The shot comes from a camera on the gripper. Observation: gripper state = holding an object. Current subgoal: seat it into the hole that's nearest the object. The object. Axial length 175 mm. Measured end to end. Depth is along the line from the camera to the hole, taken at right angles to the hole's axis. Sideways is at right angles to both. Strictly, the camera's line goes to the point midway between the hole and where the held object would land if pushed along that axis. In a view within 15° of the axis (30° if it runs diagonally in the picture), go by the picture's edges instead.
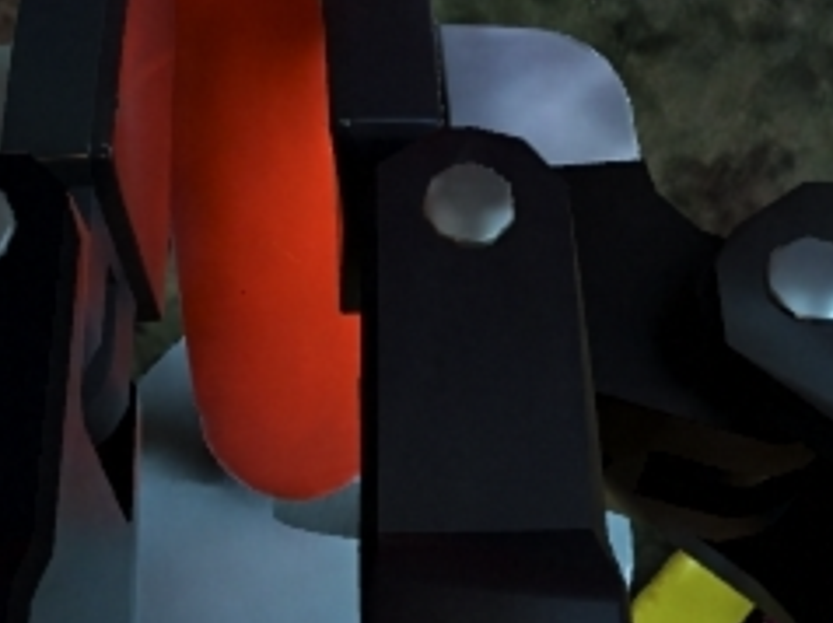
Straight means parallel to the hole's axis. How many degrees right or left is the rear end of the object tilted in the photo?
17° left.

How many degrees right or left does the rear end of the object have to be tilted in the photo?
17° right.

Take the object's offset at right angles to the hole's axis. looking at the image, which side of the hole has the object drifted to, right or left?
left

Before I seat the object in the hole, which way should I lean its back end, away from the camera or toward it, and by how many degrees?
Toward the camera, by 5 degrees.

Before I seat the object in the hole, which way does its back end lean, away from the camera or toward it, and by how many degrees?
Away from the camera, by 5 degrees.
